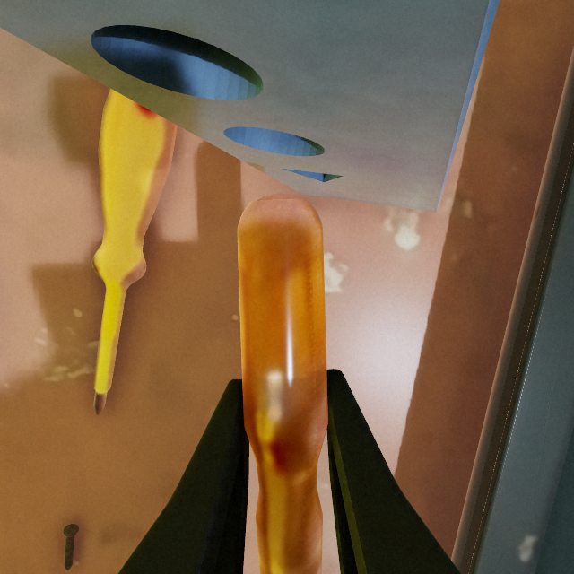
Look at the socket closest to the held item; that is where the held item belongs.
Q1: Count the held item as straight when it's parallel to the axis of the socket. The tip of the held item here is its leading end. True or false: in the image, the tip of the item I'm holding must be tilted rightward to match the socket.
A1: True

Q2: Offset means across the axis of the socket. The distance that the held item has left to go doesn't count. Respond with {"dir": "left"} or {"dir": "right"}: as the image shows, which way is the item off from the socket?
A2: {"dir": "right"}

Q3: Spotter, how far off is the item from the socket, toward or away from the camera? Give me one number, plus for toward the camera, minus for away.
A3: +2.1 mm

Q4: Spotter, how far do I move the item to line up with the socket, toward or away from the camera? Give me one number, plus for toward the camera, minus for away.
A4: -2.1 mm
